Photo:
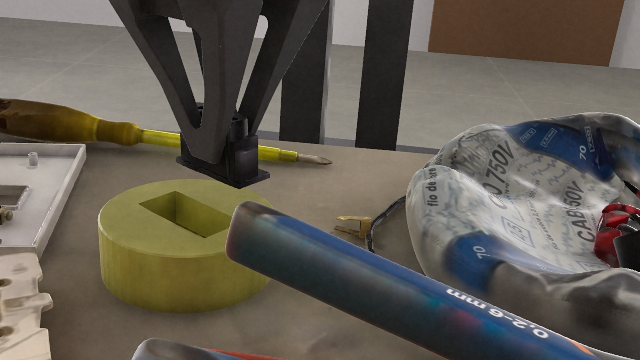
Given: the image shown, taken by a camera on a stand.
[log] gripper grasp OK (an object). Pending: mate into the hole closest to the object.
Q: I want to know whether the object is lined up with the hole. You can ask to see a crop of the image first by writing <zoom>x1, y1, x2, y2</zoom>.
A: <zoom>100, 30, 410, 340</zoom>
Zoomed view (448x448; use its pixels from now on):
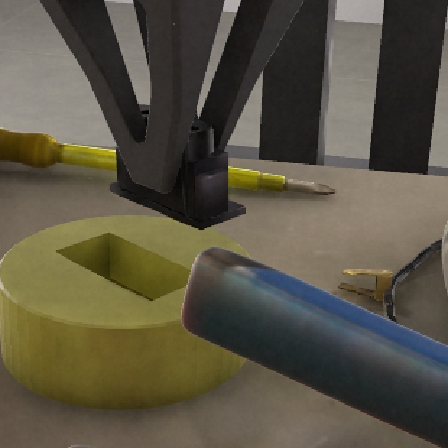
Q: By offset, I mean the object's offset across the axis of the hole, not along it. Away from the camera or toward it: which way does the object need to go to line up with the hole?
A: toward
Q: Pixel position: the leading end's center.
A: (175, 202)
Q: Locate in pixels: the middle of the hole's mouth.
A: (128, 264)
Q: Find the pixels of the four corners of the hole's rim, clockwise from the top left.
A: (53, 251), (109, 231), (206, 277), (150, 301)
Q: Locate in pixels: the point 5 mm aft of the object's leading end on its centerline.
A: (175, 187)
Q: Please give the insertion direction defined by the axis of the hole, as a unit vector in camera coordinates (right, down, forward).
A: [-0.07, 0.92, 0.39]
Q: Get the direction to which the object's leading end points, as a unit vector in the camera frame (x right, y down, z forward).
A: [-0.06, 0.92, 0.39]
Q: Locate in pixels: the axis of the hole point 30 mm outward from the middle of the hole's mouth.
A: (128, 169)
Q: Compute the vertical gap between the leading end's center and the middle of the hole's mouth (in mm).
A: 16.3
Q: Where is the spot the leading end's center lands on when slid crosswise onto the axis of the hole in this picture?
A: (128, 213)
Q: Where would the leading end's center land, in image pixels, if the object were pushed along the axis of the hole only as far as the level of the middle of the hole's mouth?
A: (175, 251)
